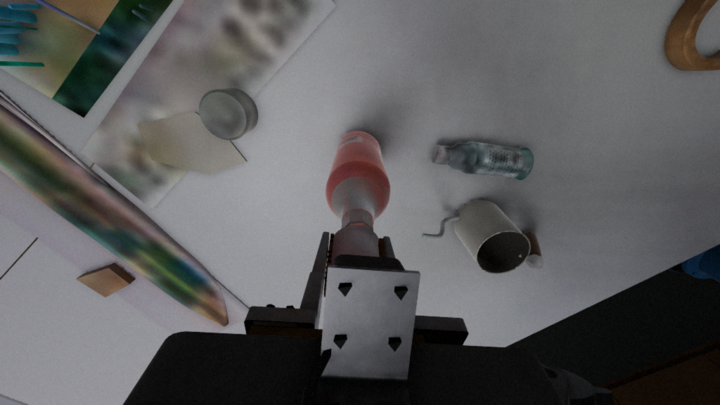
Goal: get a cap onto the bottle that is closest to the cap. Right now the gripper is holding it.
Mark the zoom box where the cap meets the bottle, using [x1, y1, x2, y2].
[300, 190, 400, 290]
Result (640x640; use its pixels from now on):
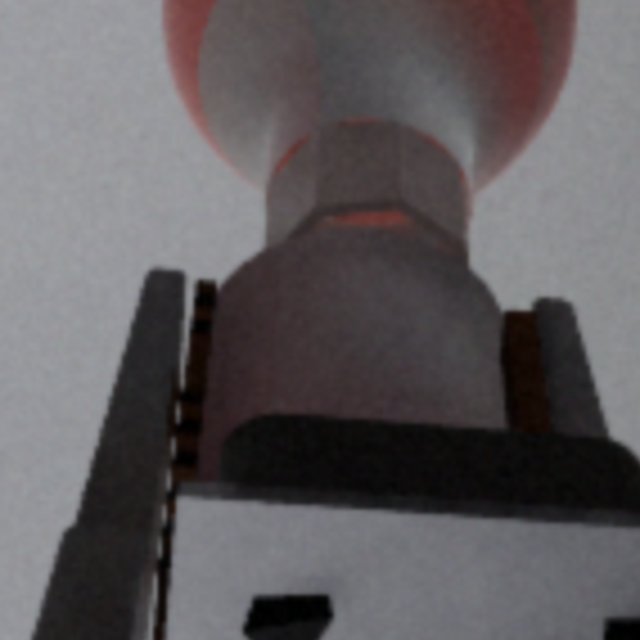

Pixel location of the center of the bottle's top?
(368, 289)

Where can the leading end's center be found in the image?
(354, 349)

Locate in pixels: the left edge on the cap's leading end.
(199, 349)

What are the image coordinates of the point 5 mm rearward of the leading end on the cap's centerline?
(353, 384)

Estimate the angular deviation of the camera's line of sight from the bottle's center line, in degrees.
33°

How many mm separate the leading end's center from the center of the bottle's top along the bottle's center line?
15.3 mm

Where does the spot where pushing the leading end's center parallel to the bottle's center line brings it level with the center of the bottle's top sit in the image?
(354, 268)

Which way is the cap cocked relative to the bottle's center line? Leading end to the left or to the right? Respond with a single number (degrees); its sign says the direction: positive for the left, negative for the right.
0

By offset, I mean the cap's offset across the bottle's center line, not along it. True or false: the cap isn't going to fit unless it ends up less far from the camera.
False

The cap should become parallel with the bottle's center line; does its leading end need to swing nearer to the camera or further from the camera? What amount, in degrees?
Further, 8°

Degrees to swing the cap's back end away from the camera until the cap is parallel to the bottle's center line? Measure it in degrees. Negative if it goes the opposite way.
-8

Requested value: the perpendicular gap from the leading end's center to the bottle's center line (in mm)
3.2 mm
